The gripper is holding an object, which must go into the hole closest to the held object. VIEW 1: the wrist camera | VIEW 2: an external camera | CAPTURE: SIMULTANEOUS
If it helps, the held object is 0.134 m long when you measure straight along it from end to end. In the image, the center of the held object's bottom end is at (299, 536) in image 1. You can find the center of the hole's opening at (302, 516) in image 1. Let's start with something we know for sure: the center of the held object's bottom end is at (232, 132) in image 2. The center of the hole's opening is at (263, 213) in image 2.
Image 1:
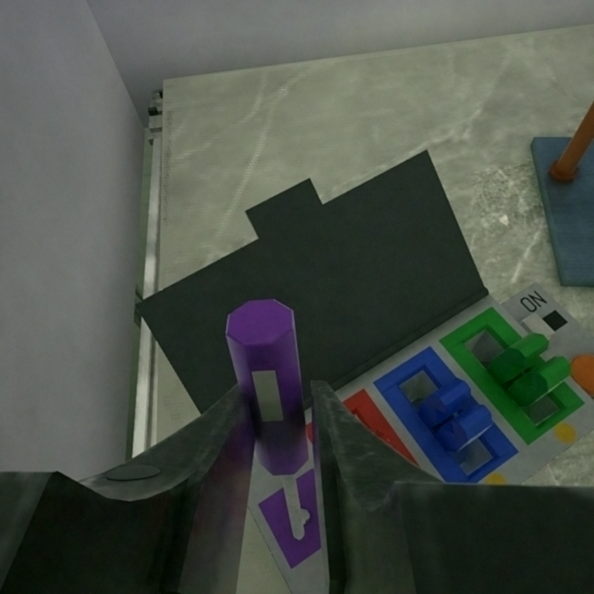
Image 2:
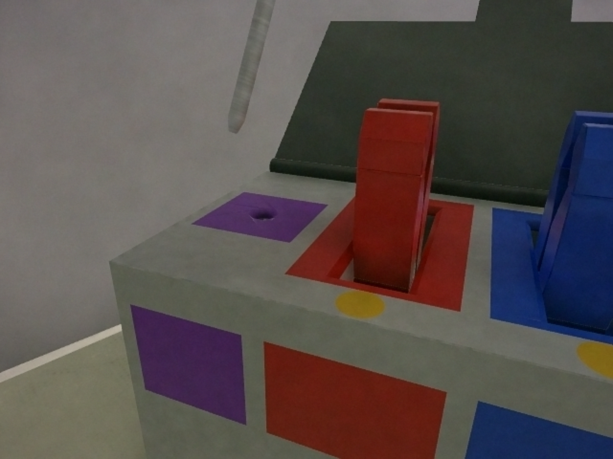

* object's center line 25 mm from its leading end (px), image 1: (294, 511)
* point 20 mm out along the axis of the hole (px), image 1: (299, 513)
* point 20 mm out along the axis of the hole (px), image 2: (262, 155)
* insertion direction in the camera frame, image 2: [-0.01, 0.91, 0.41]
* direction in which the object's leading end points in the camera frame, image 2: [-0.28, 0.94, 0.18]
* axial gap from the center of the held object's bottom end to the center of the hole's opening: 28.1 mm
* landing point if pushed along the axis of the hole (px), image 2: (237, 220)
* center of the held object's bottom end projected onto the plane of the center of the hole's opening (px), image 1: (303, 538)
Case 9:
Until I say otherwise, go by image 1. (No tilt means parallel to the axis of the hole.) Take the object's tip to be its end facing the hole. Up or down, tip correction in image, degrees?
Up 20°
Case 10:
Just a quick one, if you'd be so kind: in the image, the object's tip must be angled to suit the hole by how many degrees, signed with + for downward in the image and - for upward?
-20°
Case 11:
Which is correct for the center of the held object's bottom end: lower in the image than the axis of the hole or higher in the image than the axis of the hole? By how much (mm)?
lower, 10.0 mm
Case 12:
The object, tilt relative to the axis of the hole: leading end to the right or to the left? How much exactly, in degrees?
right, 1°
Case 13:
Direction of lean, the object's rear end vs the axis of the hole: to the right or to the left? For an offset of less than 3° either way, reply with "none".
none
